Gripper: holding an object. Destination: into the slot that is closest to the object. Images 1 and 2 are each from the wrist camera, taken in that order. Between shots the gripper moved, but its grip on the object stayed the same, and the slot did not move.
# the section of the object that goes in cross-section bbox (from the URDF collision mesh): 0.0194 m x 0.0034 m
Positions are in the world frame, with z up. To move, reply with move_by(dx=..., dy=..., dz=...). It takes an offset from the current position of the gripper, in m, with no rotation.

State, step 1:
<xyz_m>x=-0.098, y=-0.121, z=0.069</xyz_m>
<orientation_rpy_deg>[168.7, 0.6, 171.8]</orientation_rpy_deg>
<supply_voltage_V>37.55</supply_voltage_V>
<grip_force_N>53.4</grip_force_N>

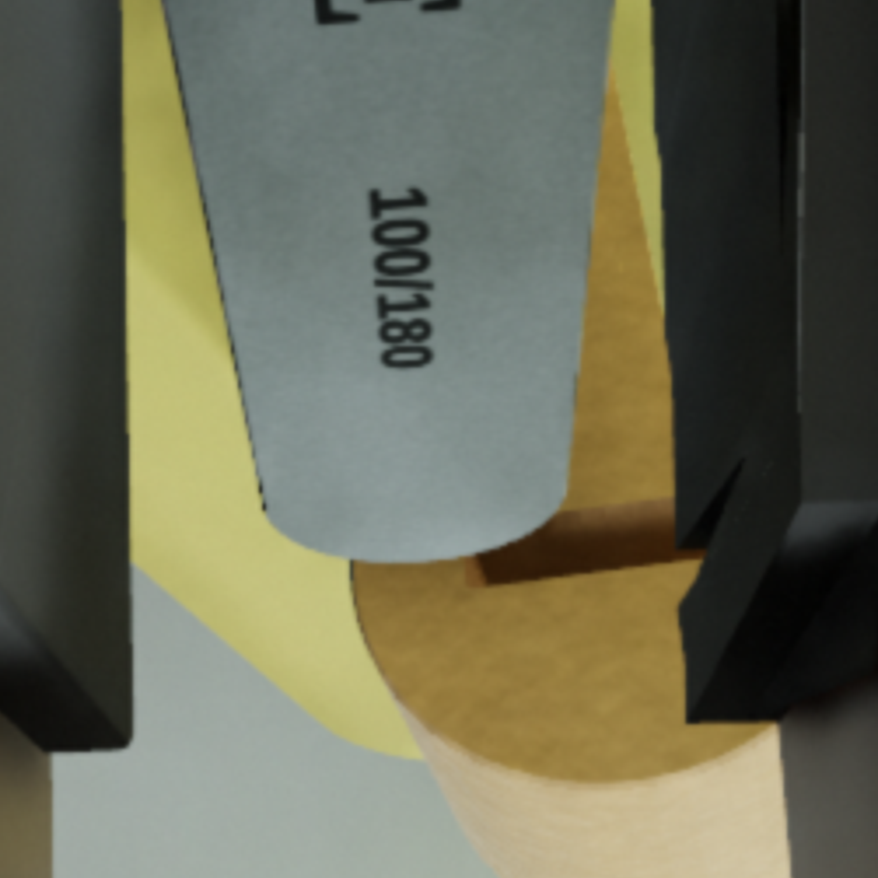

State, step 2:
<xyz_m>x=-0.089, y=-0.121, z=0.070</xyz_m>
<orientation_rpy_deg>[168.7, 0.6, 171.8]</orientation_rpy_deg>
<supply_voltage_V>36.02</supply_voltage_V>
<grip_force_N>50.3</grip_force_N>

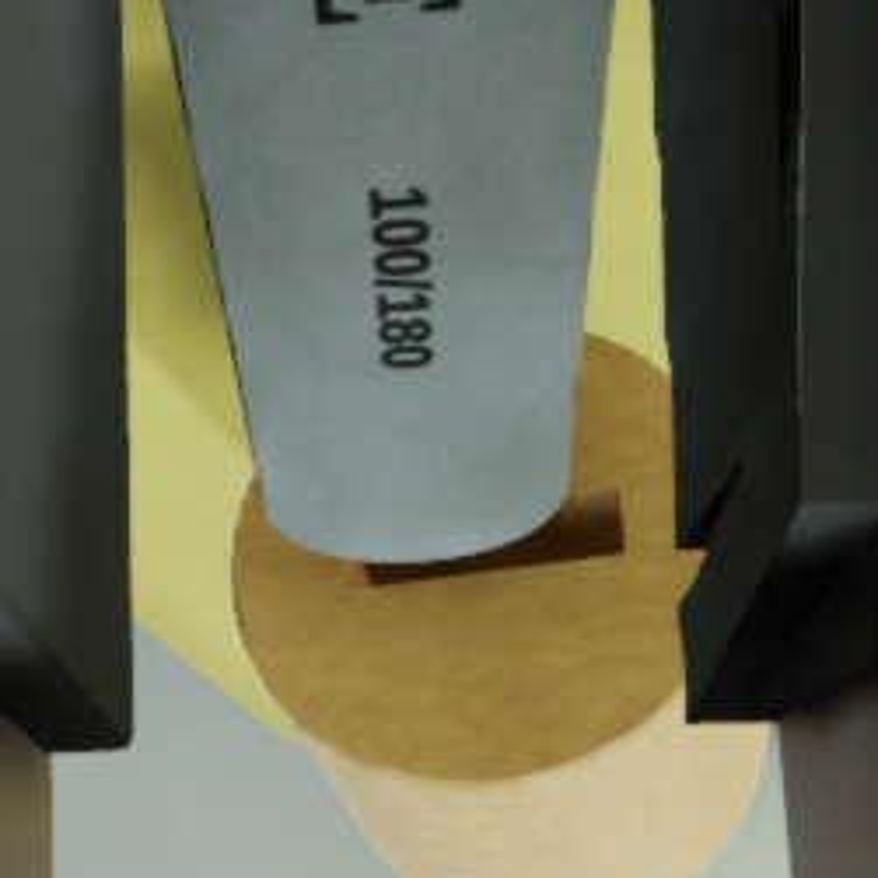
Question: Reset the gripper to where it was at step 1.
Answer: move_by(dx=-0.009, dy=0.000, dz=-0.001)

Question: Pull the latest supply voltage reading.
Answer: 36.02 V
